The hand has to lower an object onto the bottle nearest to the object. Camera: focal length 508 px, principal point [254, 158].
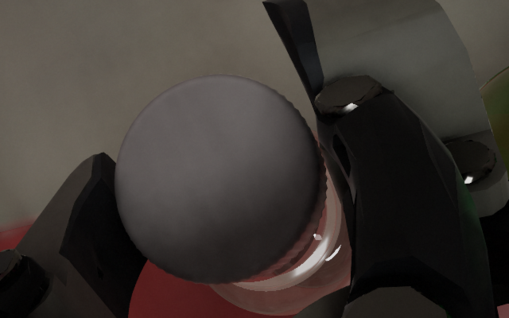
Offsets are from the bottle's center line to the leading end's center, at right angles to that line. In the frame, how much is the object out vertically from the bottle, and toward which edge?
3.8 mm, toward the top edge
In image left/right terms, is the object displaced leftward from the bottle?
Yes
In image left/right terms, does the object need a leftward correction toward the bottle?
No
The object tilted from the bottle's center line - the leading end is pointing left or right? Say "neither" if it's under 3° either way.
neither
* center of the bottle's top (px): [259, 210]
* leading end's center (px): [232, 184]
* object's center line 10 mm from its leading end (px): [221, 179]
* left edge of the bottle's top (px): [186, 212]
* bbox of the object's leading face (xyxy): [144, 93, 327, 281]
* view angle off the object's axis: 15°
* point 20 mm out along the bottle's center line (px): [242, 204]
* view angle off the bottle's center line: 12°
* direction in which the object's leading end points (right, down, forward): [0.20, 0.16, 0.97]
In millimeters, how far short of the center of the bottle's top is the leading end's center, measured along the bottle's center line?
Can't tell exactly from nearly end-on: about 20 to 35 mm. A look from the side would help.
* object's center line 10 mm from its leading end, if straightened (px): [220, 178]
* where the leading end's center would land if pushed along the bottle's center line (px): [256, 196]
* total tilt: 1°
